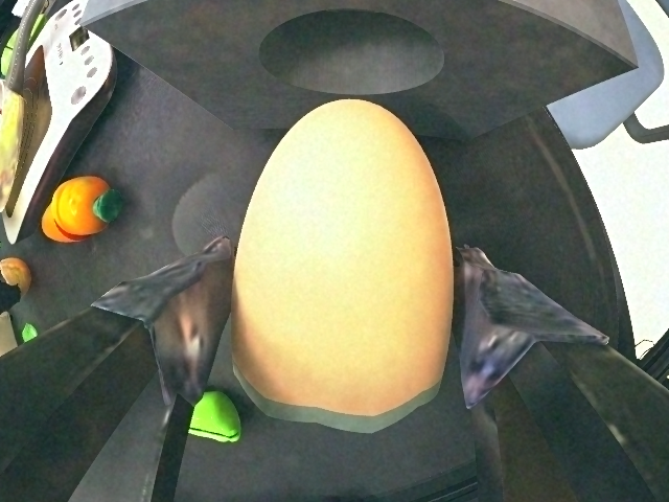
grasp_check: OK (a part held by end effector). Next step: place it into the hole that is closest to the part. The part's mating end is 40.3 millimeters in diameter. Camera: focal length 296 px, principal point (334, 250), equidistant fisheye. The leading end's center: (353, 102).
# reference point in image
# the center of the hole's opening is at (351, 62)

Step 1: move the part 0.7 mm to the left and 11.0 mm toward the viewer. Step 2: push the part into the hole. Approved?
No. That move goes the wrong way. Tilt the part's back end 2° toward the viewer, pivoting on its leading end. Shift the part 0.7 mm to the left and 11.0 mm away from the viewer. Then guide it straight in.
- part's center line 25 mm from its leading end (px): (346, 236)
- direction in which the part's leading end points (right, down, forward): [0.05, -0.98, -0.18]
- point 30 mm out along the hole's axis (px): (347, 188)
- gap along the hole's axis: 14.6 mm
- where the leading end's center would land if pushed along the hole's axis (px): (355, 38)
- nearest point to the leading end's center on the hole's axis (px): (349, 119)
